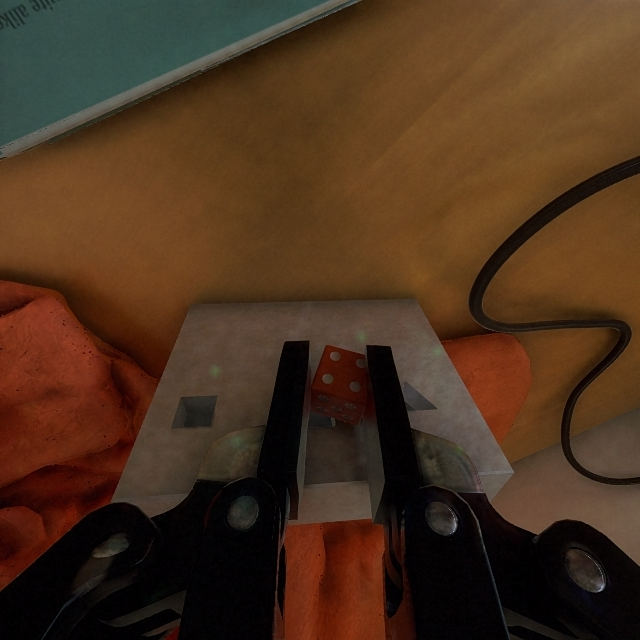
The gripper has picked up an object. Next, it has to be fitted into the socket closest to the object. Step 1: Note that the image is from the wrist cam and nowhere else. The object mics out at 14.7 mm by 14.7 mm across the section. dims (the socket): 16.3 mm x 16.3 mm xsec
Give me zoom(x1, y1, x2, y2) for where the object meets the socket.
zoom(210, 290, 440, 520)
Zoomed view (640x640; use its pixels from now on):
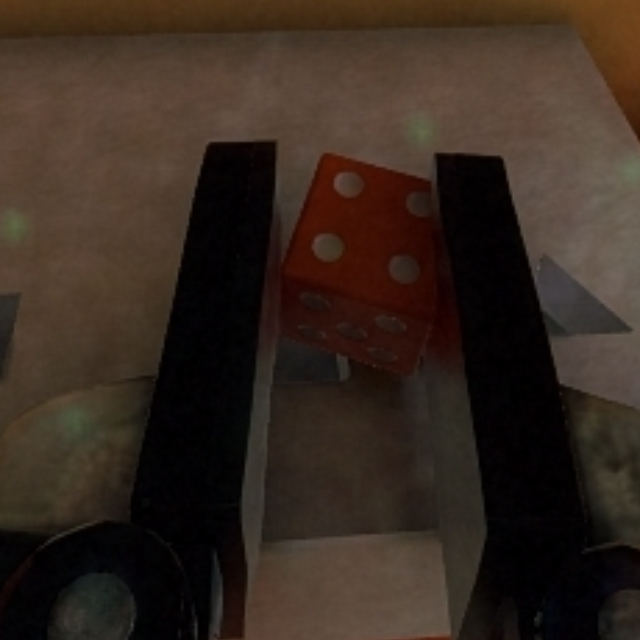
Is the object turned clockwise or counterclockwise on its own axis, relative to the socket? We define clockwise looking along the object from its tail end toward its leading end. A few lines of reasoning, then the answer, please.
Across its leading end, its midline runs from (297, 276) to (429, 315)
Matched to the socket, that would run from (294, 300) to (429, 292)
So it's rolled about 21° clockwise
Answer: Clockwise
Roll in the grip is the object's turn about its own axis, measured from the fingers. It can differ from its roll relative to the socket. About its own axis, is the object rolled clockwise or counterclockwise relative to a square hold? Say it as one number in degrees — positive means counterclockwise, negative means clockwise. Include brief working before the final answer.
Across its leading end, its midline runs from (297, 276) to (429, 315)
Square in the fingers, that would run from (294, 293) to (430, 298)
So it's rolled about 15° clockwise
Answer: -15
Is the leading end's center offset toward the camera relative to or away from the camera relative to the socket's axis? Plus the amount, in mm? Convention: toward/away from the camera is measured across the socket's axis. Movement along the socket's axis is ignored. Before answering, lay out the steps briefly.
Leading end at (362, 296), socket at (270, 321)
Gap along the axis ≈ 6.5 mm
Pushed straight in, it lands at (358, 333)
Its miss has a component of 6.3 px toward the camera
Scale that way ≈ 7.38 px/mm
Offset = 6.3 / 7.38 = 0.9 mm
Answer: Toward, 0.9 mm
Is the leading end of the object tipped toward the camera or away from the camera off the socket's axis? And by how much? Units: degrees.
Away, 13 deg
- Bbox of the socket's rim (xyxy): [197, 262, 350, 389]
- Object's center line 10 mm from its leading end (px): (370, 251)
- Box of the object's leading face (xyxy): [276, 220, 442, 380]
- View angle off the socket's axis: 37 deg
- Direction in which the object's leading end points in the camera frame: [-0.03, 0.63, 0.78]
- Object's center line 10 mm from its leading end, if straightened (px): (369, 232)
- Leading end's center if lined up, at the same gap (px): (270, 284)
